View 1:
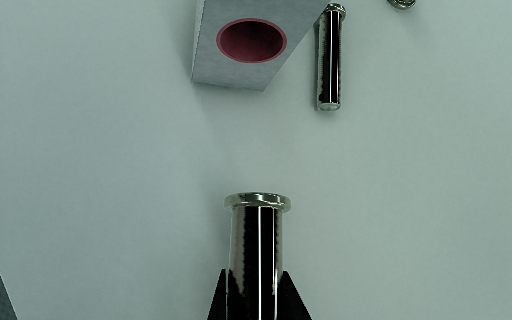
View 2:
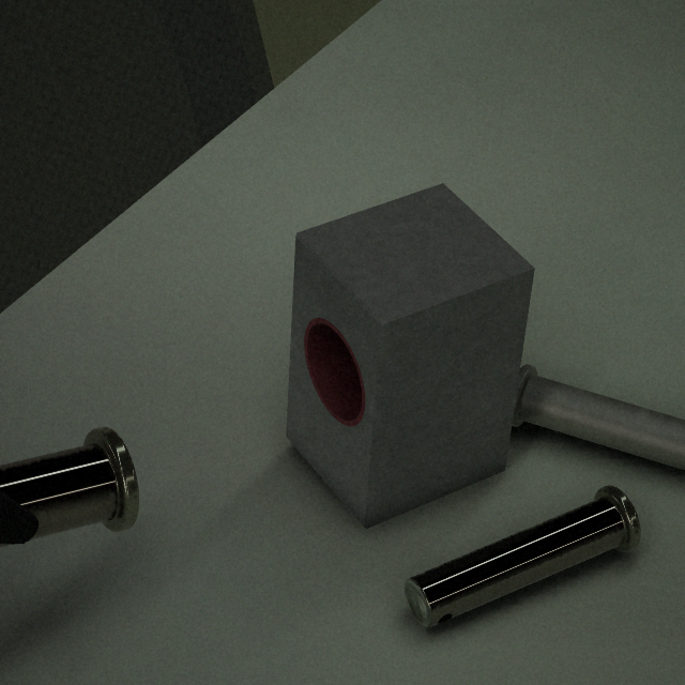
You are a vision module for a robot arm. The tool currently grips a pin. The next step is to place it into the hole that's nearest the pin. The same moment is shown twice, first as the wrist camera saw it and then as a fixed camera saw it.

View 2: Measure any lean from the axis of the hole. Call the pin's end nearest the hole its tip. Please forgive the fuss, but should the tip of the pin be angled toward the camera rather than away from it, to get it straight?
Yes
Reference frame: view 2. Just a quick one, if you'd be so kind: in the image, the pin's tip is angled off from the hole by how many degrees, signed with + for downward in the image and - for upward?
+7°
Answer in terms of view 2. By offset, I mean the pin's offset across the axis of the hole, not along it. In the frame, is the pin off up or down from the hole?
down
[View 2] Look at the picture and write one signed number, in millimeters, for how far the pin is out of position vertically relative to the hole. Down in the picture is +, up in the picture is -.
+6 mm
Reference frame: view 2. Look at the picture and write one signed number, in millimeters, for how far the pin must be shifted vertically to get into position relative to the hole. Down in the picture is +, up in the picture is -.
-6 mm
